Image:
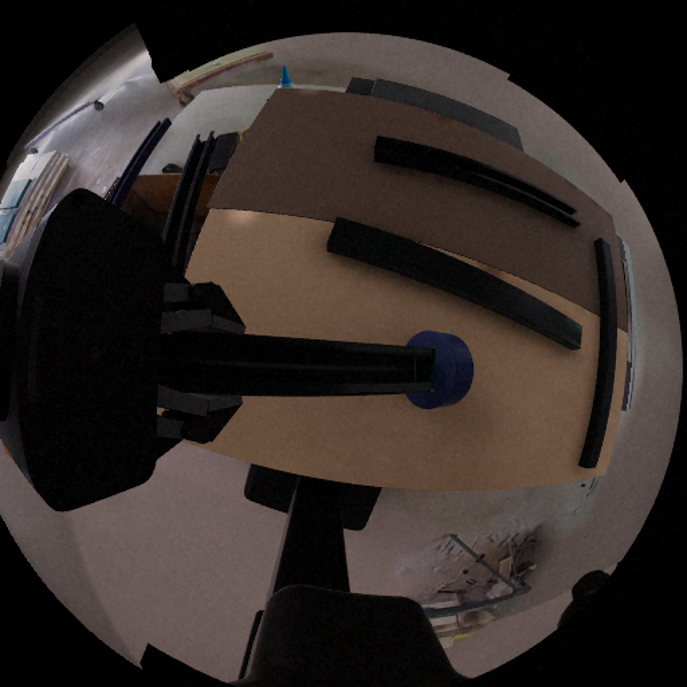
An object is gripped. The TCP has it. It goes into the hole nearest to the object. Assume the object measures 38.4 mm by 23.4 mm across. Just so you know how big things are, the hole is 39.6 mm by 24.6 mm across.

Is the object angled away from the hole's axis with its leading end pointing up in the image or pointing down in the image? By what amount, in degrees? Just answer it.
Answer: 0°

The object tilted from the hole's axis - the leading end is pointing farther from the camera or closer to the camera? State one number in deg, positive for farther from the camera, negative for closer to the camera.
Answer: -5

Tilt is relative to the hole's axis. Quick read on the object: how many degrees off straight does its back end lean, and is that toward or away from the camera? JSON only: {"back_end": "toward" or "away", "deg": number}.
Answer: {"back_end": "away", "deg": 5}
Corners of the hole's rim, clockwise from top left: [416, 349], [435, 348], [434, 392], [414, 389]
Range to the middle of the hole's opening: 25.2 cm
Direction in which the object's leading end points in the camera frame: [0.91, 0.06, 0.42]
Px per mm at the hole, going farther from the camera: 0.8
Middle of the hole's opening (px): [425, 369]
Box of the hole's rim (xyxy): [414, 348, 435, 392]
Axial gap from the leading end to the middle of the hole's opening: 11.9 mm
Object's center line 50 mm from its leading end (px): [375, 369]
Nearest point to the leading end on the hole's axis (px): [416, 369]
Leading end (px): [422, 370]
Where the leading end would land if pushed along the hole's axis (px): [431, 370]

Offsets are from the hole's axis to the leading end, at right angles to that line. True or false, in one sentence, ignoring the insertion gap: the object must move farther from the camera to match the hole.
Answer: True, it must move farther from the camera.

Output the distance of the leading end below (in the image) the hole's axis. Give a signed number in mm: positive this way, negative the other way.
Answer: 0.5

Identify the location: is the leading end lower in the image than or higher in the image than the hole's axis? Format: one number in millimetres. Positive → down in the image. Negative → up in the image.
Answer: 0.5
